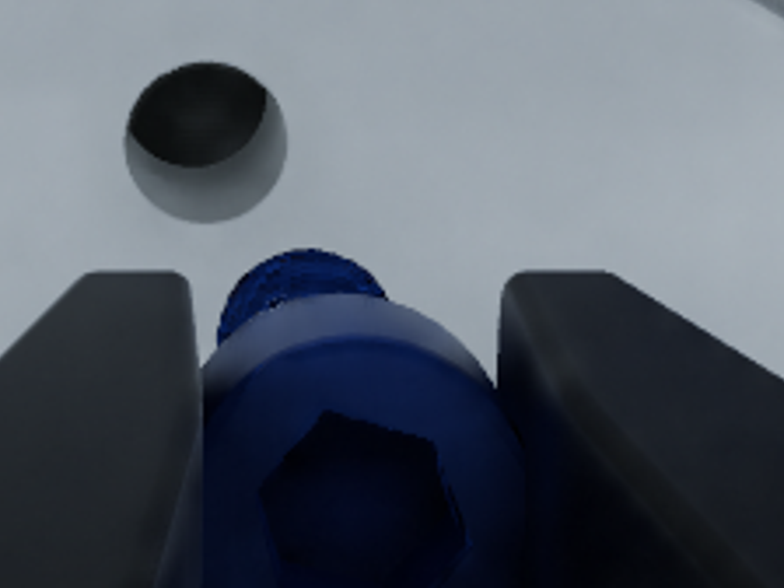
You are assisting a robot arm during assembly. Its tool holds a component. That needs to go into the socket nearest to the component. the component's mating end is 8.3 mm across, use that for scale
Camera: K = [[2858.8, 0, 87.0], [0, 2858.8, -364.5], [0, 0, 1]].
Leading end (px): x=306, y=336
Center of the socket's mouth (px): x=206, y=142
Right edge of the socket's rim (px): x=286, y=142
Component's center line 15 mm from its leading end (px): x=331, y=420
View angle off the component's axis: 13 degrees
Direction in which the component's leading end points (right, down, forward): [0.01, 0.02, 1.00]
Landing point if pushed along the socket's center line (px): x=257, y=186
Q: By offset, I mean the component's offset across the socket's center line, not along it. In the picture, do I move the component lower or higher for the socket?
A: Move it higher in the picture.
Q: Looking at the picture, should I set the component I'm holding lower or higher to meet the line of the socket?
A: higher
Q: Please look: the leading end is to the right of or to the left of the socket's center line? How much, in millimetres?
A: 2.9 mm right
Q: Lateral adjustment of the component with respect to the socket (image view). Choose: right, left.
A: Left
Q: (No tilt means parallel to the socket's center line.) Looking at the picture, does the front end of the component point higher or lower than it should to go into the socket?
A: lower
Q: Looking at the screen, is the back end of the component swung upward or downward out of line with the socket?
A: upward
